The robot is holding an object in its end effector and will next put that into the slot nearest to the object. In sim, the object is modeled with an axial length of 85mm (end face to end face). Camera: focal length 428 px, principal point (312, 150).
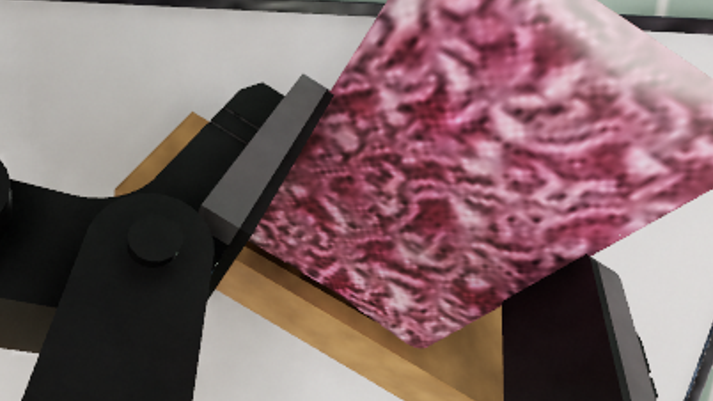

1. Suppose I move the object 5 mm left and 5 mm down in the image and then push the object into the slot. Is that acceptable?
No. That move goes the wrong way. Tilt the object's tail end 5° left and 4° down in the image, pivoting on its leading end. Move the object 5 mm left and 5 mm up in the image. Then push it straight in.
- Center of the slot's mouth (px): (309, 275)
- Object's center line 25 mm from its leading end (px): (380, 245)
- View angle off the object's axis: 37°
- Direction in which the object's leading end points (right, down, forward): [-0.42, 0.62, 0.66]
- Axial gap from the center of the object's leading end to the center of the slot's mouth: 3 mm
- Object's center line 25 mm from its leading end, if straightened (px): (372, 251)
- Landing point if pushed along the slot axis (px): (325, 295)
